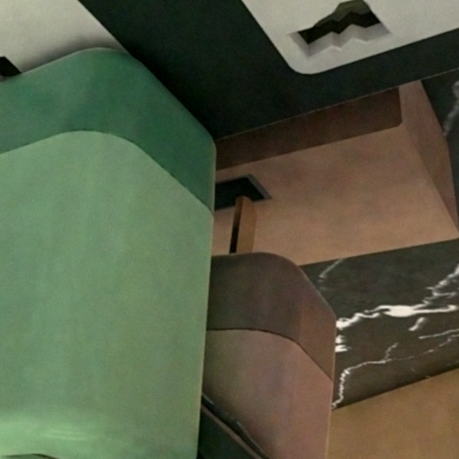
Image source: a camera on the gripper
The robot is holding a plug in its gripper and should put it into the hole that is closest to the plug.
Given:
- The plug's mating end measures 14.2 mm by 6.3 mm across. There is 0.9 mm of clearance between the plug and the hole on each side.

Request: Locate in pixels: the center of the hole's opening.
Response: [215, 197]

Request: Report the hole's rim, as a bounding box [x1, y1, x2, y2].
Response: [165, 176, 265, 215]

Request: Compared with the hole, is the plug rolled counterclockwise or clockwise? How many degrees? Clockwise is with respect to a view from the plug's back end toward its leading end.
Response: 2° clockwise

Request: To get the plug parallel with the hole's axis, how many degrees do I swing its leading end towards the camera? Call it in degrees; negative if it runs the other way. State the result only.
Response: 0

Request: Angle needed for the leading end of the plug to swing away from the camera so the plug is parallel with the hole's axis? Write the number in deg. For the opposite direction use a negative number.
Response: 0

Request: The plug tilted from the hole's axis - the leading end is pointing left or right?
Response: Right

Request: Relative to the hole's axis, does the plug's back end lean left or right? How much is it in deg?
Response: 6° left

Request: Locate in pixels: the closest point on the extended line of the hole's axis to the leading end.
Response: [214, 205]

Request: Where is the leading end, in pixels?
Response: [214, 205]

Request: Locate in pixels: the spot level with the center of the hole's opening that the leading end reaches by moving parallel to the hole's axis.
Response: [215, 197]

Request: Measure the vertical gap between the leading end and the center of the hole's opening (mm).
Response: 1.6
